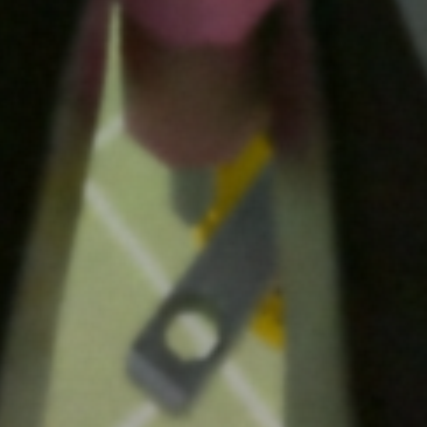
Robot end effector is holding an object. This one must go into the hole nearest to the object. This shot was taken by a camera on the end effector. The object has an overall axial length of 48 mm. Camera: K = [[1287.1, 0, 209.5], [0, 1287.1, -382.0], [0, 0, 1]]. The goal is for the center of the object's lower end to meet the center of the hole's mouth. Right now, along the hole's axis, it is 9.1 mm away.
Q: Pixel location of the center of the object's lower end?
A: (191, 219)
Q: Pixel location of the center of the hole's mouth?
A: (192, 327)
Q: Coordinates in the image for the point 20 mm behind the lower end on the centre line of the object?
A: (193, 129)
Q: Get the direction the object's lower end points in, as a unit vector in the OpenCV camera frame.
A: [-0.02, 0.77, 0.63]
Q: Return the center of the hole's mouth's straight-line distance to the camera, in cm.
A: 17.1 cm
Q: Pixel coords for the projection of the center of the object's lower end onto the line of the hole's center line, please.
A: (192, 303)
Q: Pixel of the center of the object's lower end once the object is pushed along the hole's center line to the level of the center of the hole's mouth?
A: (191, 245)
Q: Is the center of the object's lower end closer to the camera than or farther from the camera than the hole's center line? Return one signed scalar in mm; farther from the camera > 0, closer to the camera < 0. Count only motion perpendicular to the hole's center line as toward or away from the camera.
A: +8.9
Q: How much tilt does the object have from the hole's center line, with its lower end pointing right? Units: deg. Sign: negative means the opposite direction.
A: 0
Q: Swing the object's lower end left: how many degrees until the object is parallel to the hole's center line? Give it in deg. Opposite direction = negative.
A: 0
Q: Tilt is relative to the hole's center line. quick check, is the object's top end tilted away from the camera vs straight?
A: yes
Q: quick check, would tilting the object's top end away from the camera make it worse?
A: yes
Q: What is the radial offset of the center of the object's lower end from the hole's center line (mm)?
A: 8.9
